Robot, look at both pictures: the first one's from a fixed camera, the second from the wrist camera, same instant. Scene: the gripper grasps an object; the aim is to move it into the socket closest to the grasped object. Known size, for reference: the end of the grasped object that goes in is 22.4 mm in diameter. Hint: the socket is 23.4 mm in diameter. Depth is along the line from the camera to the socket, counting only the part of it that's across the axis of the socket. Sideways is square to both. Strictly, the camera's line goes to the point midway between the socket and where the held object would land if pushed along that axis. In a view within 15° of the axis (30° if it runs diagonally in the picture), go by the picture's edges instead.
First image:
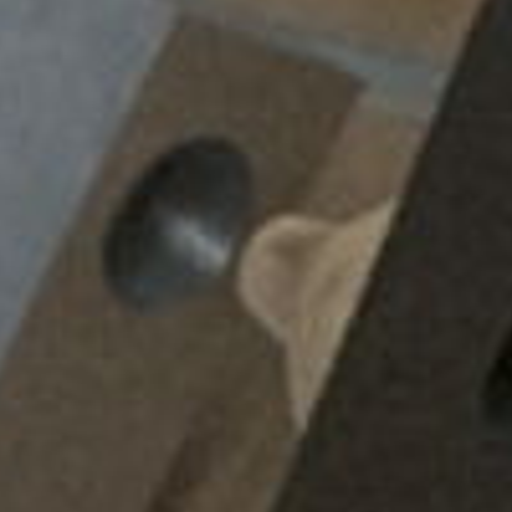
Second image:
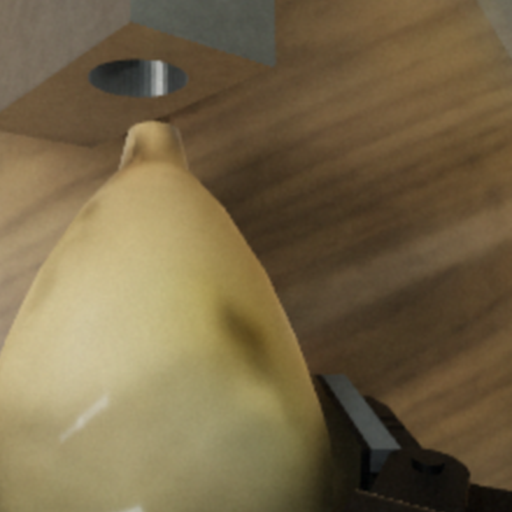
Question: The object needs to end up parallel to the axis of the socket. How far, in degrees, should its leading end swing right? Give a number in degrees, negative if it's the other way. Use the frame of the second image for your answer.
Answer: 0

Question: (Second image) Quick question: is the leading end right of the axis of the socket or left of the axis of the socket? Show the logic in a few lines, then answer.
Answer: Leading end at (154, 130), socket at (138, 79)
Gap along the axis ≈ 12.2 mm
Pushed straight in, it lands at (154, 79)
Its miss has a component of 16.6 px right
Scale that way ≈ 4.29 px/mm
Offset = 16.6 / 4.29 = 3.9 mm
=> right

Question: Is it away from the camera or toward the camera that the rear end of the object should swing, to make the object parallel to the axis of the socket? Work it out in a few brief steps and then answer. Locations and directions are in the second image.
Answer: If it were straight, the object would be seen about 73° from end-on
It's seen about 63° from end-on
Its rear end leans 73 - 63 = 10° toward the camera, so its leading end points away from the camera
=> away
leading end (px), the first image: (272, 262)
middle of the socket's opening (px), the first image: (180, 224)
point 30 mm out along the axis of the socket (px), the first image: (356, 357)
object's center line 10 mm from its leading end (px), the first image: (332, 294)
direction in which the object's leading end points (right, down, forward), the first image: [-0.59, -0.22, 0.78]
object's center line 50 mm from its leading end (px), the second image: (152, 347)
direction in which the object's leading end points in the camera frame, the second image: [0.00, -0.95, 0.31]
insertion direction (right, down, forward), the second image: [0.01, -0.99, 0.15]
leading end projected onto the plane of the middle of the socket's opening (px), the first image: (205, 212)
